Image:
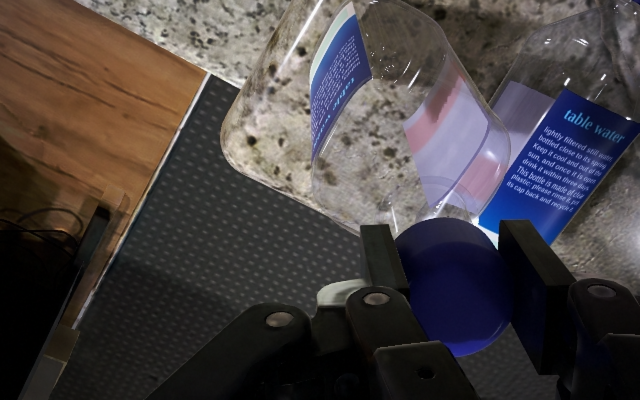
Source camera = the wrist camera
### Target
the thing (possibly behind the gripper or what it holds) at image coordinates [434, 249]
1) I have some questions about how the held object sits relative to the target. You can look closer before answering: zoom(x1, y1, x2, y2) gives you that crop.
zoom(340, 150, 580, 390)
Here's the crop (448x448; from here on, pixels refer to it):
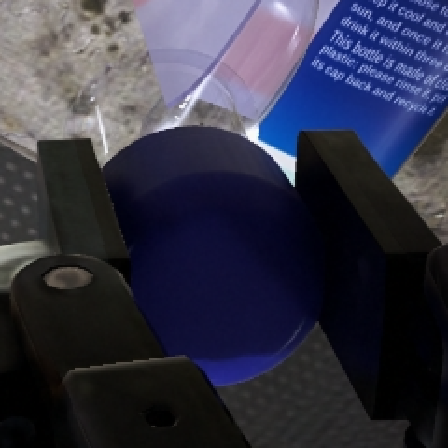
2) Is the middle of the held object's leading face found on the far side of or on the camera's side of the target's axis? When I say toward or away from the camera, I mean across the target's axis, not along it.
Camera's side
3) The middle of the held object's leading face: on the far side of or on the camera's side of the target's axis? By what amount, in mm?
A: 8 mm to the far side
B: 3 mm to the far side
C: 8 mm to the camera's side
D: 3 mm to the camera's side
D
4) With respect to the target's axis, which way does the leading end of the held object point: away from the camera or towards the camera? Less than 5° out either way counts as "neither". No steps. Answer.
Away
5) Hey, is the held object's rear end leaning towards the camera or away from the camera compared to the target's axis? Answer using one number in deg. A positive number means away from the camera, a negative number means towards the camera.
-12
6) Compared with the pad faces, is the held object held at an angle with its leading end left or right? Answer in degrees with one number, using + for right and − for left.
-1
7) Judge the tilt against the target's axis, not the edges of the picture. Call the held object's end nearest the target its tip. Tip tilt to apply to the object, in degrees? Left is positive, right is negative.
-4°
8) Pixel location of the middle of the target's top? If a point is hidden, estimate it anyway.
(176, 185)
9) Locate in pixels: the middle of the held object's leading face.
(186, 228)
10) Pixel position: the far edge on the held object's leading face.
(215, 319)
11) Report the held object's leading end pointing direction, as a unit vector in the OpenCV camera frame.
[-0.02, -0.32, 0.95]
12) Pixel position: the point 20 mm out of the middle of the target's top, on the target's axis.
(202, 270)
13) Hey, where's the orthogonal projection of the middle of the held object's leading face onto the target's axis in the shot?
(193, 240)
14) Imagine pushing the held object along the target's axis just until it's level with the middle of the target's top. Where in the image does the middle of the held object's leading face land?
(170, 173)
